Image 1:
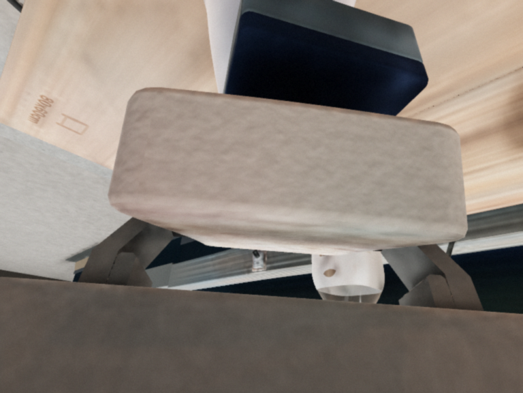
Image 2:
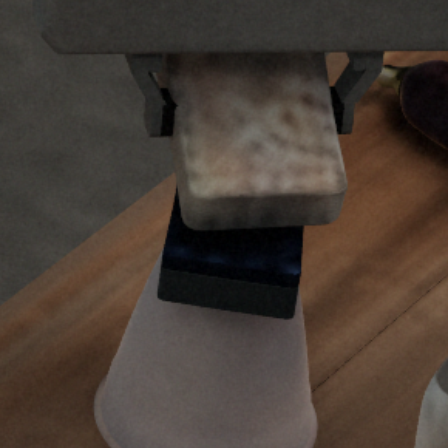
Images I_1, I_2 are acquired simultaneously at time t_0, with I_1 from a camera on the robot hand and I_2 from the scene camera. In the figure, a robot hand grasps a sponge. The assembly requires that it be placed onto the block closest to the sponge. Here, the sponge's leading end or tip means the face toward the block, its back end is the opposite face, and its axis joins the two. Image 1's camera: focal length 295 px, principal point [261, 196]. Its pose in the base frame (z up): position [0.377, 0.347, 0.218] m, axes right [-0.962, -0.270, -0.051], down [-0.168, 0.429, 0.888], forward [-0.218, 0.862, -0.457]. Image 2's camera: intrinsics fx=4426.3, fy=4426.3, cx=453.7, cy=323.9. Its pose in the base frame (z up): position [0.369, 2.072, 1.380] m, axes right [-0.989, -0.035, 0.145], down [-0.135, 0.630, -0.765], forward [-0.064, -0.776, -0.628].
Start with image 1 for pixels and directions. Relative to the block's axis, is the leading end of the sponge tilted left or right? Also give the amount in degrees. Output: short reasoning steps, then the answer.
Leading end at [283, 178]
20 mm back along its center line: [280, 229]
If it were straight, that would be at [282, 226]
The difference has a component of 1.9 px left
At about 2.72 px/mm, that's 1.9 / 2.72 = 0.7 mm
Its back end leans asin(0.7 / 20) = 2° that way, so its leading end points right
Answer: right, 2°
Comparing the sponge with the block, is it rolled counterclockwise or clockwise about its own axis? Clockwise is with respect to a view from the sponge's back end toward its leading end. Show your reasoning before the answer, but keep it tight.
Across its leading end, its midline runs from [188, 171] to [379, 185]
Matched to the block, that would run from [185, 163] to [368, 191]
So it's rolled about 14° counterclockwise
Answer: counterclockwise
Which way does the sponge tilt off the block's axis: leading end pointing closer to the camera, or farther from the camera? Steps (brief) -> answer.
If it were straight, the sponge would be seen about 59° from end-on
It's seen about 73° from end-on
Its back end leans 73 - 59 = 14° farther from the camera, so its leading end points closer to the camera
Answer: closer
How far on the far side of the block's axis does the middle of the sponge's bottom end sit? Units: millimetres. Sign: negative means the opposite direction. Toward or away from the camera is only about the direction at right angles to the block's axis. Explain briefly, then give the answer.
Image 1: leading end at [283, 178], block at [273, 168]
Image 2: leading end at [246, 128], block at [241, 179]
Let g be the gap along the axis, d the offset away from image 1's camera, and s the offset to the right in image 1
s ≈ 4.3 mm
In image 1 it looks 3.8 mm out along the axis: 0.84 g + 0.54 d - 0.01 s = 3.8
In image 2 it looks 23.5 mm out along the axis: 0.79 g - 0.58 d + 0.19 s = 23.5
Solving: g = 15.8 mm, d = -17.5 mm
Answer: -17.5
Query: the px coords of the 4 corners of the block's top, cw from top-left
[234, 21], [434, 81], [289, 224], [196, 210]
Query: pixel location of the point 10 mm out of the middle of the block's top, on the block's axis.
[273, 186]
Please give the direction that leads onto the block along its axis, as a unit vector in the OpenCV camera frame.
[0.05, -0.89, 0.46]
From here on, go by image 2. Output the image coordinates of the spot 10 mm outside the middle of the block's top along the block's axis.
[244, 162]
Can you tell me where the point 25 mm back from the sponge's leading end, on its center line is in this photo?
[253, 94]
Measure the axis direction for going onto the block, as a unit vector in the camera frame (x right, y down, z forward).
[-0.15, 0.76, 0.63]
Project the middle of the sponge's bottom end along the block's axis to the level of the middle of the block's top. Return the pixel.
[242, 155]
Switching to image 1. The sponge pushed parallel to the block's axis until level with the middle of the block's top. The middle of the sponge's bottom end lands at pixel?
[284, 145]
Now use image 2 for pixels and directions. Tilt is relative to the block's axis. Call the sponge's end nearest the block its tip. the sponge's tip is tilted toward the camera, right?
no
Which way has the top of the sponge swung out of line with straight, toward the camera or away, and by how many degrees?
Toward the camera, 14°
